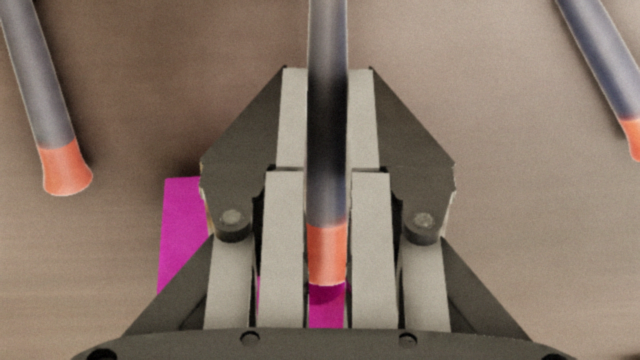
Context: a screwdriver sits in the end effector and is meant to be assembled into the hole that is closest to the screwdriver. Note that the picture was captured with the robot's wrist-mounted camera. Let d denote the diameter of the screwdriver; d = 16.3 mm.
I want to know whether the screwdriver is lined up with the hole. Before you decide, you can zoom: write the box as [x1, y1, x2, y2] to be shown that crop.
[180, 60, 480, 360]
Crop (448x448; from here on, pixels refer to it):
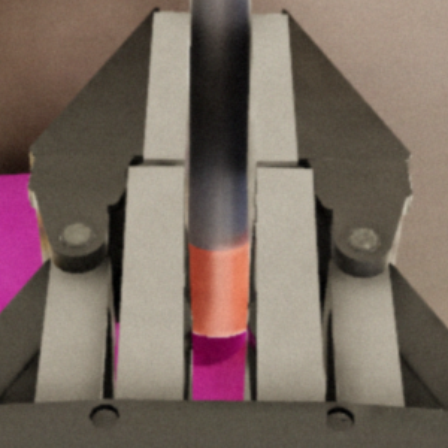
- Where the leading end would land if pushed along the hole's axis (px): [216, 329]
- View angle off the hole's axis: 44°
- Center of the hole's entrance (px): [199, 331]
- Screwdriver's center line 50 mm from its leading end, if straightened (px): [222, 100]
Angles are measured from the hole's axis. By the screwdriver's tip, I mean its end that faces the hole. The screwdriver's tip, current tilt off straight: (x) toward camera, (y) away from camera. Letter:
x
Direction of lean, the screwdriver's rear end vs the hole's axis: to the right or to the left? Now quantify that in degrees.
Left, 1°
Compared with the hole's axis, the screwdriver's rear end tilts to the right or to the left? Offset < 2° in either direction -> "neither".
neither
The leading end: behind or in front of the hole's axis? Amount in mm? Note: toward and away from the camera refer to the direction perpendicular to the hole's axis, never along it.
0 mm
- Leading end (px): [217, 315]
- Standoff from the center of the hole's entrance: 4 mm
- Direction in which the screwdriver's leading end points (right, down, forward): [-0.01, 0.90, 0.43]
